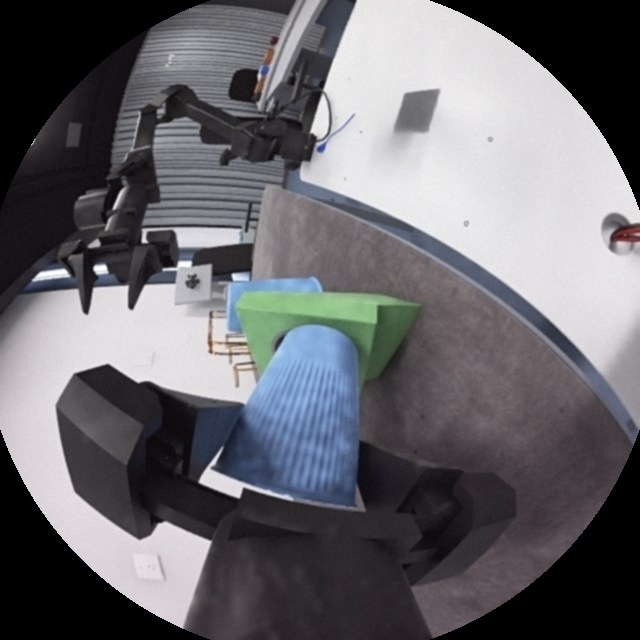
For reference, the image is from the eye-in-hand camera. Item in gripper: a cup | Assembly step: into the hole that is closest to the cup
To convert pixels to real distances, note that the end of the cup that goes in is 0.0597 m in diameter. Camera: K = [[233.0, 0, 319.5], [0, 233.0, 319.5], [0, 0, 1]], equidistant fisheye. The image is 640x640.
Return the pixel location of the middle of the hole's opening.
[309, 357]

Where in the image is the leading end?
[320, 350]

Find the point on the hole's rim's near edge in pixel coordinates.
[315, 333]

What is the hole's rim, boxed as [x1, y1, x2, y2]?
[274, 331, 346, 377]

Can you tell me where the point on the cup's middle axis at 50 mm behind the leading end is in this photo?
[304, 409]

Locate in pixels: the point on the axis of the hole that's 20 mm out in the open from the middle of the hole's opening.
[304, 376]

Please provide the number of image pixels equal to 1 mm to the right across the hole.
1.2

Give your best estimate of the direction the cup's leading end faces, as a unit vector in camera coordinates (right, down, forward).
[0.20, -0.69, 0.70]

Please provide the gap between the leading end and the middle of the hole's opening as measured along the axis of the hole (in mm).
6.7 mm

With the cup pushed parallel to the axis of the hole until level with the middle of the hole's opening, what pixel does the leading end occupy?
[322, 343]

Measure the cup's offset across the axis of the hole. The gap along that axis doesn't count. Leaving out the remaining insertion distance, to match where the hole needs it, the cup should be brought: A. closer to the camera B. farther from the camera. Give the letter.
B
